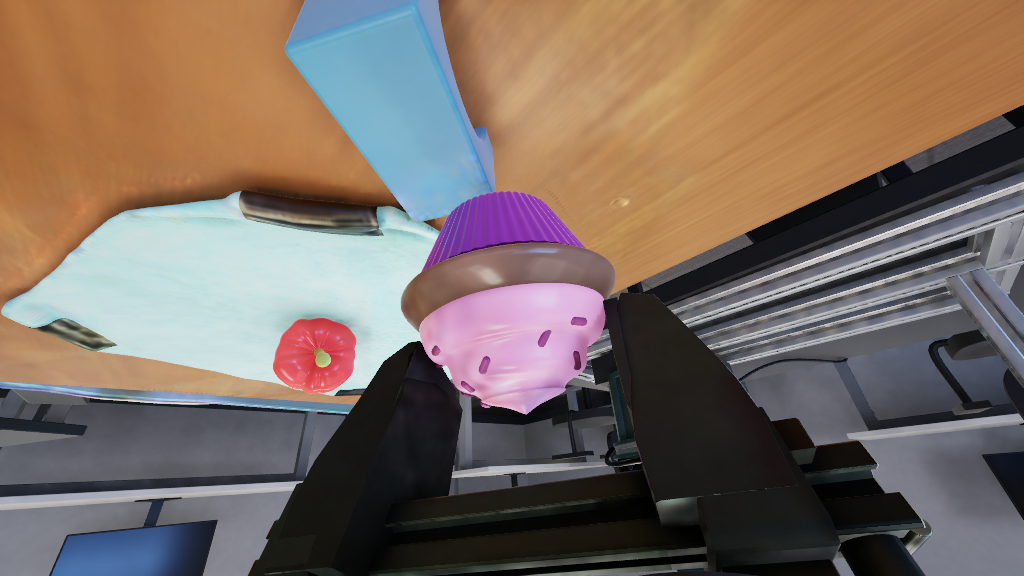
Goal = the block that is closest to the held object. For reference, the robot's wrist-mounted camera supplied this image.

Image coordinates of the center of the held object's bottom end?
(498, 222)
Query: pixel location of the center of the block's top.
(414, 147)
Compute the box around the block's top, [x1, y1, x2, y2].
[279, 4, 497, 225]
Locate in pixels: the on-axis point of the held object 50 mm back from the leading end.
(524, 404)
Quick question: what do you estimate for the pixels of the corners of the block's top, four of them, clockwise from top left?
(279, 51), (414, 4), (497, 206), (414, 225)
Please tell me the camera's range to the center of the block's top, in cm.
10.8 cm
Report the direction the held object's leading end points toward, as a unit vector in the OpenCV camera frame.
[-0.14, -0.91, 0.38]
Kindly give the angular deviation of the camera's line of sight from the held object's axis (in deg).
56.7 degrees
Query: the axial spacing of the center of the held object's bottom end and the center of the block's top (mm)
17.0 mm
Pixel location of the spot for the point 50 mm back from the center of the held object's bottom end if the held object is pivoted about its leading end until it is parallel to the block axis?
(511, 403)
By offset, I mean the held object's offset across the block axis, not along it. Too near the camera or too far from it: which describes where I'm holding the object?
Too far from it.
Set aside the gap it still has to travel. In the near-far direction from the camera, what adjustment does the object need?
Move it nearer the camera.
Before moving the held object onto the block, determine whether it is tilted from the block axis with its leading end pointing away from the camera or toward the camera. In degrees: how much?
toward, 5.6 degrees
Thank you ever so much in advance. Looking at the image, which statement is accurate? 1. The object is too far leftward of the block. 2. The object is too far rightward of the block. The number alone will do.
2
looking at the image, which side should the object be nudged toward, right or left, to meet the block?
left
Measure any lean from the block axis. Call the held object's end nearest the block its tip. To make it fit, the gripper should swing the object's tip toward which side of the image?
Right
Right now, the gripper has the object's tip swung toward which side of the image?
Left
